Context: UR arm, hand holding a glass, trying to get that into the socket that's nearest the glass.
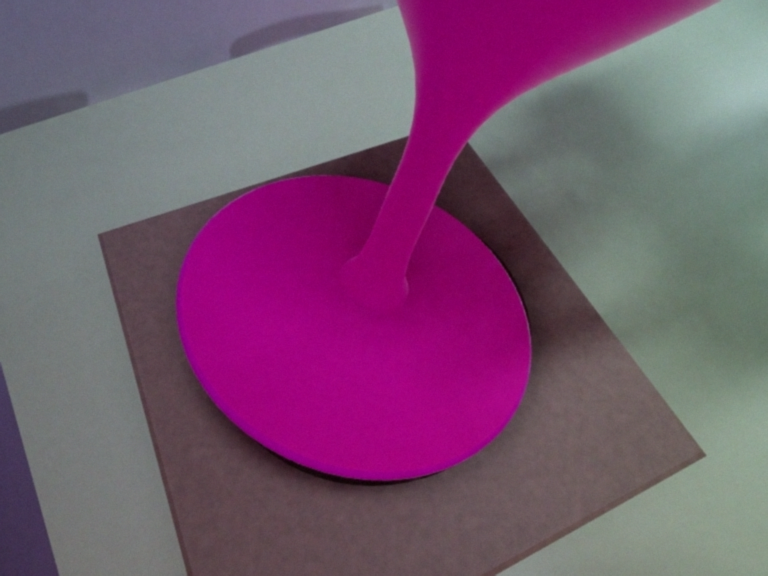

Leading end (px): [365, 303]
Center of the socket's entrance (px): [373, 321]
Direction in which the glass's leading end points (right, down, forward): [-0.27, 0.59, 0.76]
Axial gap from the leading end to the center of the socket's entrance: 15.8 mm
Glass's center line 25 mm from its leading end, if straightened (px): [366, 232]
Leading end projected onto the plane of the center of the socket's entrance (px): [365, 336]

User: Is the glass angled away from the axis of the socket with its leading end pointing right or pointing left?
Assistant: Left

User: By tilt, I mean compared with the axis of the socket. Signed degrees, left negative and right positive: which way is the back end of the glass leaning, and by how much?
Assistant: +14°

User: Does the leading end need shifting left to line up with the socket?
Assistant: No

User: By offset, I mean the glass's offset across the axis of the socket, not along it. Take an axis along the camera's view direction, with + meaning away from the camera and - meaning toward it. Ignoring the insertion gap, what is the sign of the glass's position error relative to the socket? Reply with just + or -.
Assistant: -

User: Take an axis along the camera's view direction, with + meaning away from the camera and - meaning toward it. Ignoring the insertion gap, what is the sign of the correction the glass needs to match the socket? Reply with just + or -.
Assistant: +

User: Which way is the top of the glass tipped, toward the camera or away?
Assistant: away

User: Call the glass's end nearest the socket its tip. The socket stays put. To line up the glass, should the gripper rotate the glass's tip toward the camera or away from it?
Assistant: Rotate the tip 7° away from the camera.
